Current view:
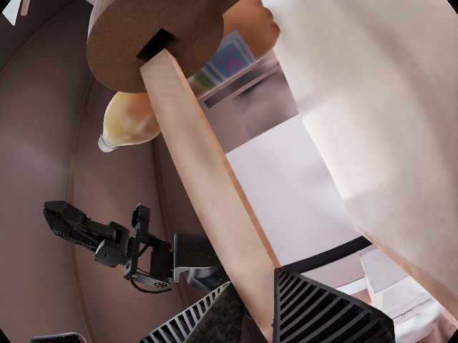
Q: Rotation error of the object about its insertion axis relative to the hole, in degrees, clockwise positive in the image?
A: +14

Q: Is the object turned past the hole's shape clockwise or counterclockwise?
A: clockwise

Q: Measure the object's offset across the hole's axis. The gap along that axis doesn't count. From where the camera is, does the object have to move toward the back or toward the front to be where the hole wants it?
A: front

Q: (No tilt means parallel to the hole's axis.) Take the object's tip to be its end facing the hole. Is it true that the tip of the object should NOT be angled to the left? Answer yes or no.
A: yes

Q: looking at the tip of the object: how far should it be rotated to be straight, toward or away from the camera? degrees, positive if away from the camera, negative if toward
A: -2°

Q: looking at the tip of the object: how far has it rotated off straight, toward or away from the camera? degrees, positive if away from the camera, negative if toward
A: +2°

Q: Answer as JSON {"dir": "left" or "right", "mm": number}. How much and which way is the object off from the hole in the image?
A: {"dir": "left", "mm": 3.0}

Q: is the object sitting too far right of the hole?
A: no

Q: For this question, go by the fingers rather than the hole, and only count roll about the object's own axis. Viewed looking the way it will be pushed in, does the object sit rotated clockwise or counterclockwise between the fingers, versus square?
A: clockwise

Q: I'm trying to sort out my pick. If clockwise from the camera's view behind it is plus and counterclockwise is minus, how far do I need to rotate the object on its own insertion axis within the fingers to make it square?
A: -8°

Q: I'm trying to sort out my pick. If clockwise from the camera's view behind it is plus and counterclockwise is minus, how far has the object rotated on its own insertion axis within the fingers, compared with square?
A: 8°
